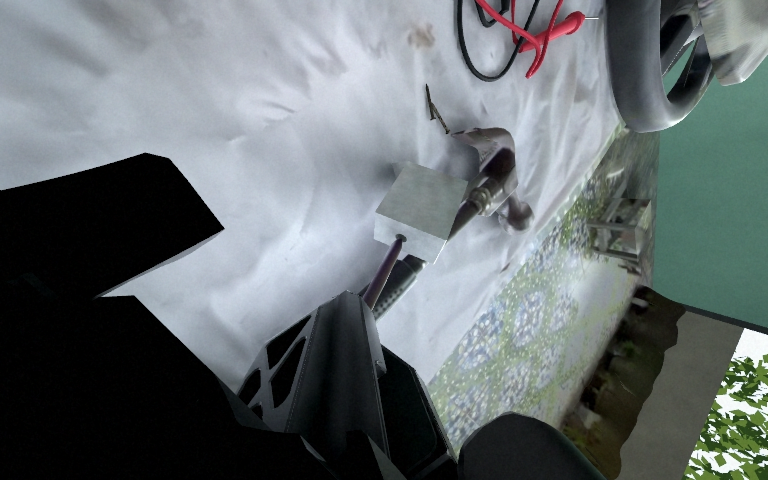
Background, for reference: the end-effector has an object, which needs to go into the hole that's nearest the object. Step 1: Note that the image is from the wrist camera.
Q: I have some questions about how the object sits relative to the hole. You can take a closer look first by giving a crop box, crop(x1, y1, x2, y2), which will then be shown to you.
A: crop(340, 200, 440, 300)
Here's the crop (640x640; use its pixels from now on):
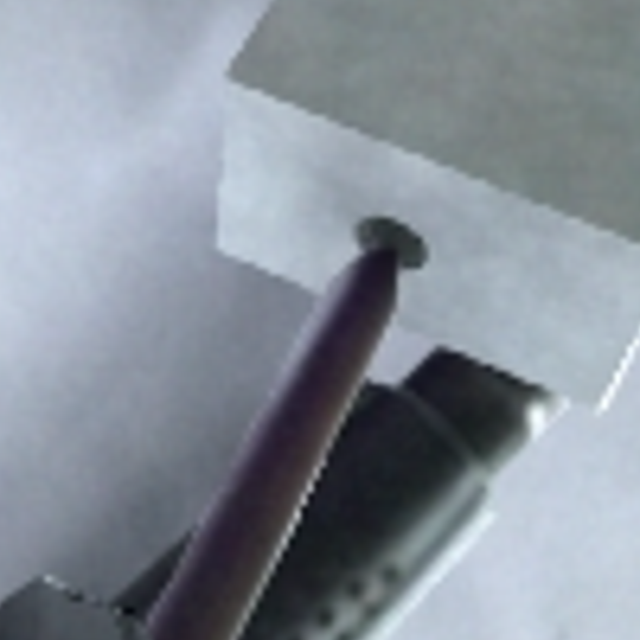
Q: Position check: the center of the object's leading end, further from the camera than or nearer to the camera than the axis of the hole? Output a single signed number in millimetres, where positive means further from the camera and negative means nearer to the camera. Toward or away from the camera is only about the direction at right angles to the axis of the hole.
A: 0
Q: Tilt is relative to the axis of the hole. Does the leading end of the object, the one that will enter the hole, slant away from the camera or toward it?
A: away
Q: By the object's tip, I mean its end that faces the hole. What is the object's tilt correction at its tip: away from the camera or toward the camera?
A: The tip needs 5° toward the camera.
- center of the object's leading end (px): [384, 254]
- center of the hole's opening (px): [390, 243]
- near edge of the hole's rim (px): [401, 222]
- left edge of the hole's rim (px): [354, 225]
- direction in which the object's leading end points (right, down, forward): [0.39, -0.68, 0.62]
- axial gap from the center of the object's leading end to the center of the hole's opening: 1 mm
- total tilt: 5°
